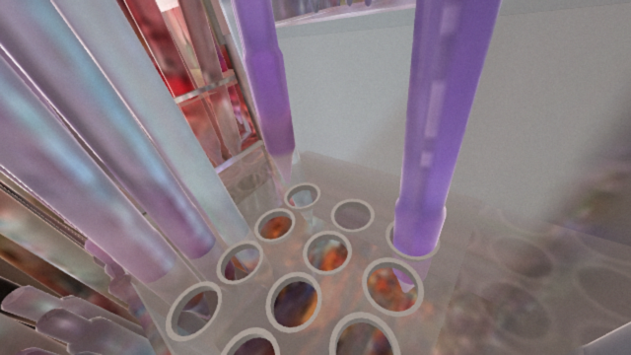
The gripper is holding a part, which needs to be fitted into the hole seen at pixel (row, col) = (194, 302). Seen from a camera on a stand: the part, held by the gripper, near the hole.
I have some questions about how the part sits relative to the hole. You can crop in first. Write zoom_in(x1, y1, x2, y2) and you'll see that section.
zoom_in(230, 120, 360, 250)
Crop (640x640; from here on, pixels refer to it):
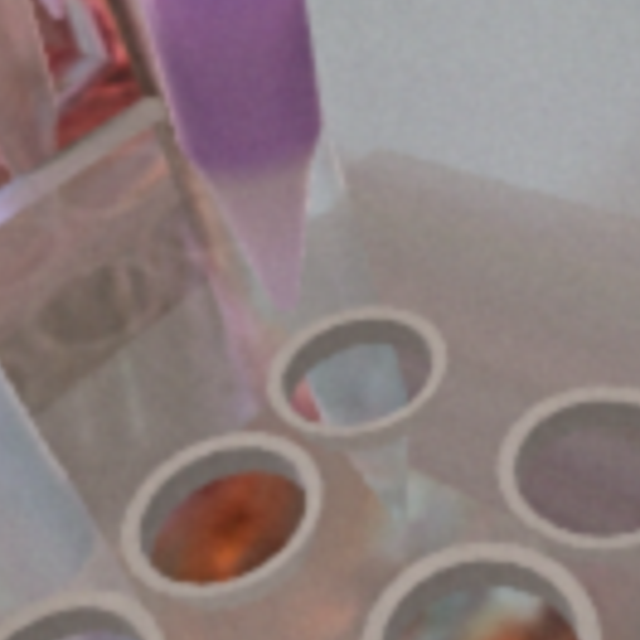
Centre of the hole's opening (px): x=356, y=367
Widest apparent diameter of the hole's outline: 155 px
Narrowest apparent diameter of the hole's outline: 103 px
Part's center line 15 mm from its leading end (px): x=253, y=144
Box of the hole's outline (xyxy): [281, 316, 432, 423]
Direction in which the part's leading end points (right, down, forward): [0.10, 0.83, 0.55]
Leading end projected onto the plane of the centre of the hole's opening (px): x=290, y=321
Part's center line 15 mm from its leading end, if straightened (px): x=236, y=154
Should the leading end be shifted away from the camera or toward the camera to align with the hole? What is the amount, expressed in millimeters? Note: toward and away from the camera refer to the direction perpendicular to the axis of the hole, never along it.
7.6 mm toward
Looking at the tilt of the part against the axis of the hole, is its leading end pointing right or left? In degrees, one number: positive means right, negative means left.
-5
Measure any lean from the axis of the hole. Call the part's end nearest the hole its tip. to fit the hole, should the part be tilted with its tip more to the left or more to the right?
right
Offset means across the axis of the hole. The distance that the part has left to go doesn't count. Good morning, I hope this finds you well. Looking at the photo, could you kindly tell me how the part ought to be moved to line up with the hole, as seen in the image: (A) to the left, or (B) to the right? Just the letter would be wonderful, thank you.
B
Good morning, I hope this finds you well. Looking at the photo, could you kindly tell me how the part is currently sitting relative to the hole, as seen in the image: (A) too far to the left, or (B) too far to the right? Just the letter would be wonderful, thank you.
A
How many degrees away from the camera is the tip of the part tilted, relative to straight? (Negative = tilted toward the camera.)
-4°
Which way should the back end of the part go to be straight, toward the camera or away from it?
Toward the camera, by 4°.
